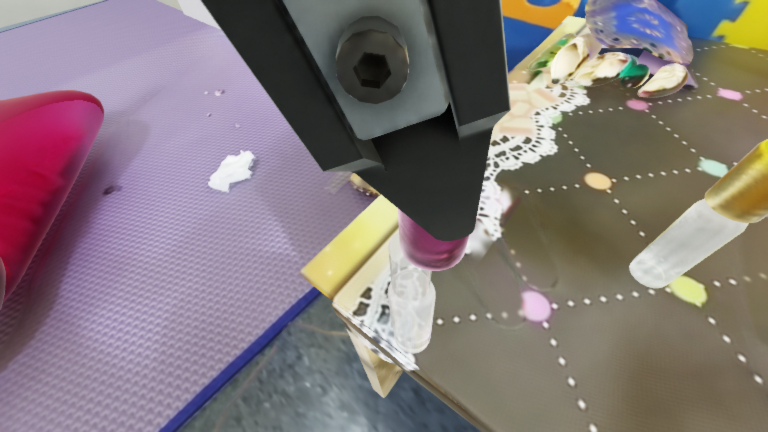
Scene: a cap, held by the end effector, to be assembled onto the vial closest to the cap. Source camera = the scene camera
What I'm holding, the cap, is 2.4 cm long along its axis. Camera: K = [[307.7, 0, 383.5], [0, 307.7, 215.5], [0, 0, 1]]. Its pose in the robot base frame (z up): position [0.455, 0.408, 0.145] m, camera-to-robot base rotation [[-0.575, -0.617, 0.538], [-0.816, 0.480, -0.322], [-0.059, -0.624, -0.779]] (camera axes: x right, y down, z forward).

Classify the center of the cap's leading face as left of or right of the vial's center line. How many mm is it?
Right, 5.4 mm

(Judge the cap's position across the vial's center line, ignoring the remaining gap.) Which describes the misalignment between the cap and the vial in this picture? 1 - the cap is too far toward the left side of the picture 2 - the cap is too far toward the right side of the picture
2

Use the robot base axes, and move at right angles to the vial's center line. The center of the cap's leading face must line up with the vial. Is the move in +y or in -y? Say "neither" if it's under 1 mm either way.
+y

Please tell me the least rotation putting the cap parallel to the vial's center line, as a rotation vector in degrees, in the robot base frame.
[-1, -1, 0]

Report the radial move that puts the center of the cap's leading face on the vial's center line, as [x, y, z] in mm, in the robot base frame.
[4.3, 3.4, 0.0]
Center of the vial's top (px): [411, 247]
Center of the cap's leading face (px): [432, 242]
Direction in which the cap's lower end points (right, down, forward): [0.06, 0.65, 0.76]
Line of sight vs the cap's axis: 35.5°
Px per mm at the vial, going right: 3.7
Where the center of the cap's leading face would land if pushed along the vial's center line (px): [431, 251]
